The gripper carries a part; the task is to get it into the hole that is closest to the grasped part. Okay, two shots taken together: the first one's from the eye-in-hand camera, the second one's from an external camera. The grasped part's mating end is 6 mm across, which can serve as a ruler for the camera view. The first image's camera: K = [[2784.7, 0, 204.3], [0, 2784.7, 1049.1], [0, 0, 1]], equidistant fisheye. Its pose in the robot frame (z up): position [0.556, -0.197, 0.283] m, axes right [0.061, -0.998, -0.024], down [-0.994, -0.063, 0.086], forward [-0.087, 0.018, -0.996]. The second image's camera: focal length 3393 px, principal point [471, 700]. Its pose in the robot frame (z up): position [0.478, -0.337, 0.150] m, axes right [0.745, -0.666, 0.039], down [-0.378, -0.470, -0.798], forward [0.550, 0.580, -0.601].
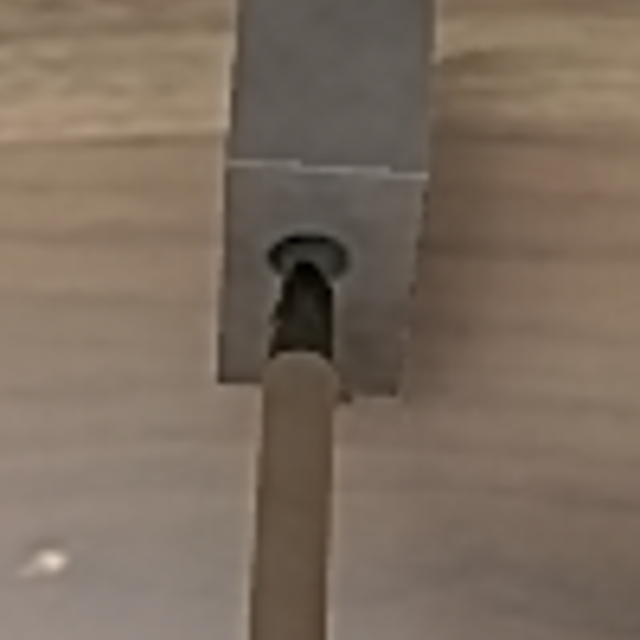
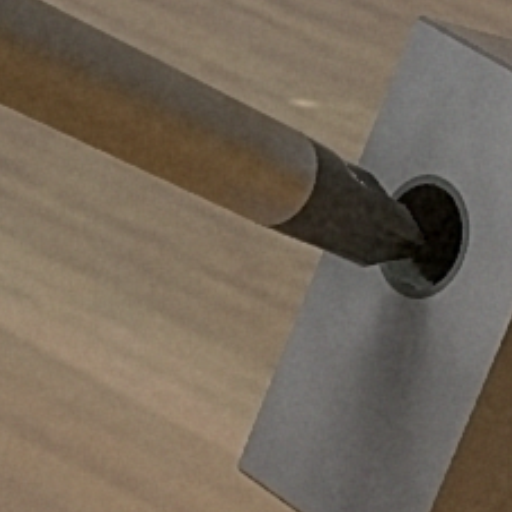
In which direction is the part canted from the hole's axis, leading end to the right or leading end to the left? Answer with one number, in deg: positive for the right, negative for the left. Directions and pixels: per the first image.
0

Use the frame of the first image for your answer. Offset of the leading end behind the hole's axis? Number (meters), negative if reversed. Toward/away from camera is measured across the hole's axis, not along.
0.001

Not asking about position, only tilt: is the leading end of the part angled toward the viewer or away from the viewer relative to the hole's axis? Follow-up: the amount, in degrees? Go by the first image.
Away, 10°

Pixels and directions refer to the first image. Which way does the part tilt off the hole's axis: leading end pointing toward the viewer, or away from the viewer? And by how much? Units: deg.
Away, 10°
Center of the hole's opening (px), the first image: [308, 258]
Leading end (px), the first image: [305, 264]
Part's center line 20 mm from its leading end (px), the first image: [296, 428]
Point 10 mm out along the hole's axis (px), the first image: [303, 351]
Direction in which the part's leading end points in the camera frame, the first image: [0.06, -0.85, 0.53]
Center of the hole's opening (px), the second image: [421, 237]
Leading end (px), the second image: [413, 243]
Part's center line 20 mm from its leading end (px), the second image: [212, 146]
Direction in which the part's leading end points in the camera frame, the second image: [0.57, 0.17, 0.80]
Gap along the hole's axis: 0.000 m
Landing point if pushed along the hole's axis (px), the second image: [416, 243]
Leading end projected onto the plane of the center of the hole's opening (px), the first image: [305, 262]

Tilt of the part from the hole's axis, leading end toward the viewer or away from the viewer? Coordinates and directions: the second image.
Away

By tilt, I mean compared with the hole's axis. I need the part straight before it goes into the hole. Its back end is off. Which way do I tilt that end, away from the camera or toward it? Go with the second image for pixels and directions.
Away from the camera.

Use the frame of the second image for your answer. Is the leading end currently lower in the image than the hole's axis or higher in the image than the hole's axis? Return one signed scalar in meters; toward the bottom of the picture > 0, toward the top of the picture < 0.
0.000
